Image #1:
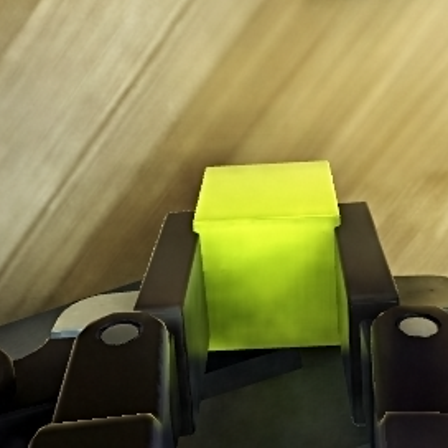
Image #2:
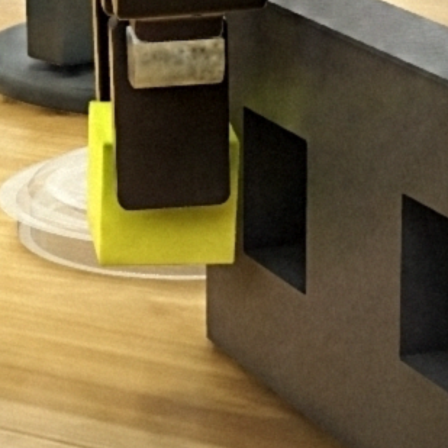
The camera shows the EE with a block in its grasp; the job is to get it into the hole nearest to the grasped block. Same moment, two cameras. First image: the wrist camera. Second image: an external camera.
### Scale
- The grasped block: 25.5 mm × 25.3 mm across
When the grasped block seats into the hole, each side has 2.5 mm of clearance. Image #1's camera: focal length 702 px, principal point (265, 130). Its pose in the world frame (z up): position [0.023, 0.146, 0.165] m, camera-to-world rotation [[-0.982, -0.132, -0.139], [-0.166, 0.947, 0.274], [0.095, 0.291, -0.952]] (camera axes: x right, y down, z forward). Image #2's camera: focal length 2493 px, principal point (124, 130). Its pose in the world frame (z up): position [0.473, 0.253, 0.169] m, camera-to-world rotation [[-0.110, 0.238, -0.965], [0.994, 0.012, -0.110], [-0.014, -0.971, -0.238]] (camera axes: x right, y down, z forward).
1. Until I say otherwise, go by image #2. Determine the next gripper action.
Tilt the block's back end 5 deg down in the image and 13 deg towards the camera, pivoting on its leading end. Roll it 6 deg counterclockwise, as seen from its back end. Shift the block 4.6 mm down in the image and 11.6 mm towards the camera. Then guide it straight in.
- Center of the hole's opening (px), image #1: (222, 344)
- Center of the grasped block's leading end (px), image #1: (274, 309)
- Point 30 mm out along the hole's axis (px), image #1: (172, 216)
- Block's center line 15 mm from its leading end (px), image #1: (270, 242)
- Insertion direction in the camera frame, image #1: [0.30, 0.90, 0.31]
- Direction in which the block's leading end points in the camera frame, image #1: [0.06, 0.94, 0.33]
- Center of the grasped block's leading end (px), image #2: (227, 180)
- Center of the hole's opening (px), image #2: (273, 198)
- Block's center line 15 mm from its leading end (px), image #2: (152, 181)
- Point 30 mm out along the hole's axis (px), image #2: (129, 215)
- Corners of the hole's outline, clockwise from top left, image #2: (243, 105), (307, 140), (306, 295), (243, 252)
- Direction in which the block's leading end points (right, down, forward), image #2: [0.99, -0.01, 0.12]
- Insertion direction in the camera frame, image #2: [0.94, -0.10, 0.34]
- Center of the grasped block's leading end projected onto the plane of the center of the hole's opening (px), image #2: (248, 177)
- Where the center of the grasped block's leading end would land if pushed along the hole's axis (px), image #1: (281, 328)
